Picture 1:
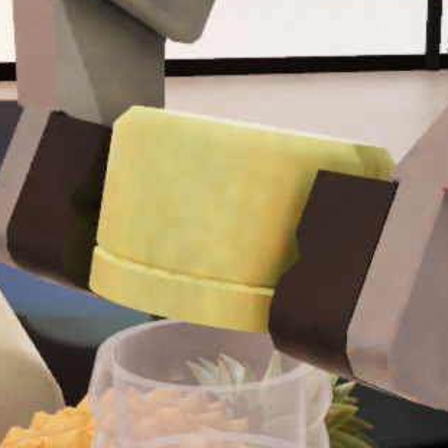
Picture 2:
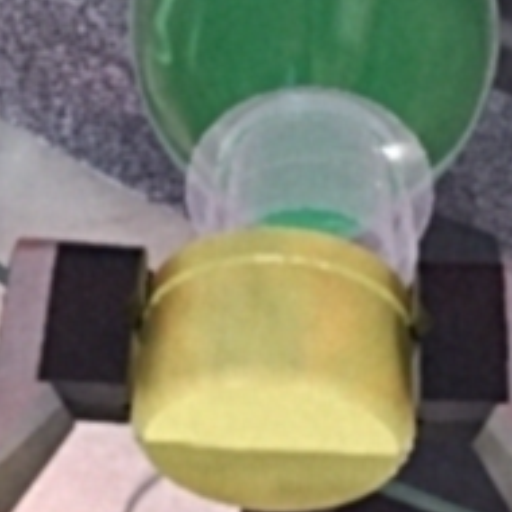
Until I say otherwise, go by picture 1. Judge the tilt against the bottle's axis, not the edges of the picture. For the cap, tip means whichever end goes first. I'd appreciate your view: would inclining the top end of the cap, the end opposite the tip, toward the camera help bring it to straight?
Yes
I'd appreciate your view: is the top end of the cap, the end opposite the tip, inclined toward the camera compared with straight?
No
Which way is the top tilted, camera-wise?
Away from the camera.
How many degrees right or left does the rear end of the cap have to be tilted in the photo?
8° left.
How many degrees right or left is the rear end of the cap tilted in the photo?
8° right.
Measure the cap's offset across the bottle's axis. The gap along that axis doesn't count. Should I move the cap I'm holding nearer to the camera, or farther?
I should move it farther.
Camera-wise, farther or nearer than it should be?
Nearer
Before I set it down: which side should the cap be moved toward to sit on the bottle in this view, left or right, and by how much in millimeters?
Left, 2 millimeters
